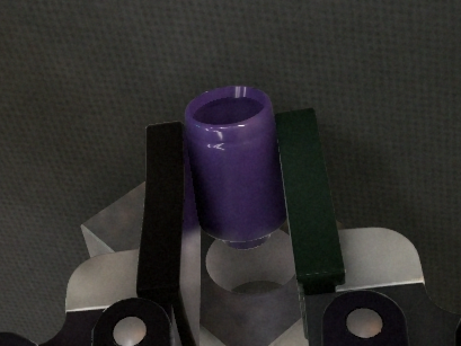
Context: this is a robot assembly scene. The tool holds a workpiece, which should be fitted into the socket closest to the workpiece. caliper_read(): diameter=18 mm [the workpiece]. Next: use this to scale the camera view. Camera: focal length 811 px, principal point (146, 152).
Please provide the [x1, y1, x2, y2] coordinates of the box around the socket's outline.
[205, 224, 299, 294]
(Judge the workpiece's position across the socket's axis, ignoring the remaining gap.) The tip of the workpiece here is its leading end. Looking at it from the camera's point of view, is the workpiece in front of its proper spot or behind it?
behind
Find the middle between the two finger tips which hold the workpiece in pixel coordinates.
(235, 154)
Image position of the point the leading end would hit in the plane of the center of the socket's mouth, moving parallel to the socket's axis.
(248, 248)
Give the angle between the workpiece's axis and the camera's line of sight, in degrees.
52 degrees
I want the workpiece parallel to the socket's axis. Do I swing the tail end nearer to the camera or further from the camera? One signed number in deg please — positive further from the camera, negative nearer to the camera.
-9
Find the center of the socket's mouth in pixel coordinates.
(252, 258)
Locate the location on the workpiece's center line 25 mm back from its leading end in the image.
(230, 127)
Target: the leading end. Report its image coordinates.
(246, 235)
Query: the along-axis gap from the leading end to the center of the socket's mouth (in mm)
4 mm
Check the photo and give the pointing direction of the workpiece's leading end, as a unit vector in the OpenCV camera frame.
[0.18, 0.84, 0.51]
